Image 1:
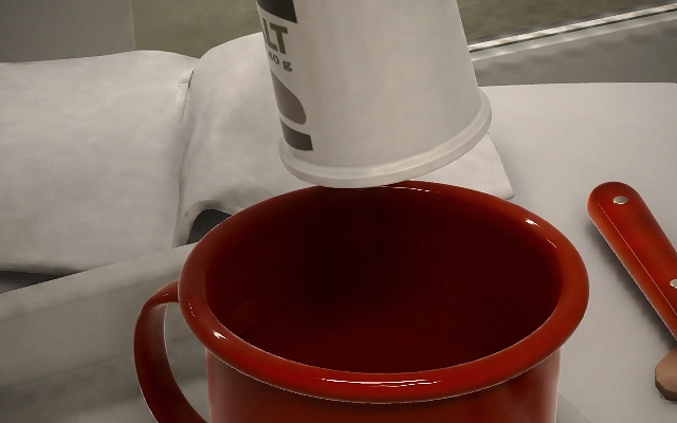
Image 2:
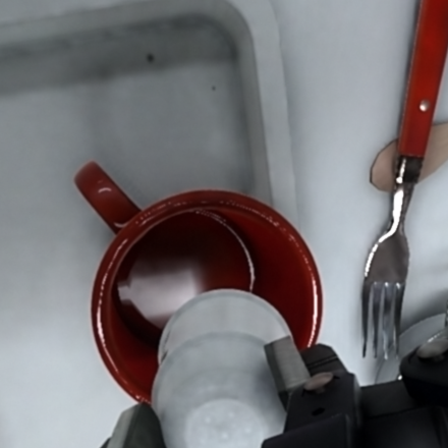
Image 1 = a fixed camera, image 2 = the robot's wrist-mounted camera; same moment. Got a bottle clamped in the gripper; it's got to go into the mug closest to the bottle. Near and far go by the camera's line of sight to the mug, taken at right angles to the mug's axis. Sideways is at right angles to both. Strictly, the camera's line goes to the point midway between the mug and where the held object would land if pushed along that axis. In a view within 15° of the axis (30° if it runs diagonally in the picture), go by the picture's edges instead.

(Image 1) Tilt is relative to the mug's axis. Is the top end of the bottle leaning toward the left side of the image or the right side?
Left side
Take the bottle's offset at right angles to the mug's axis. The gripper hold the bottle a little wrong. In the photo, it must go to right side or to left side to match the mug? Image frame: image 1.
Left side
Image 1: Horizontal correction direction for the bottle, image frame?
left
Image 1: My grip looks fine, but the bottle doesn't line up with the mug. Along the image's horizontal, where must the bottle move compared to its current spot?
To the left of it.
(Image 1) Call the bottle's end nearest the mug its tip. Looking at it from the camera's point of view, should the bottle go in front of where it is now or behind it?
behind
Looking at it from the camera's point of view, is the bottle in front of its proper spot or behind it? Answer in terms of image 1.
front
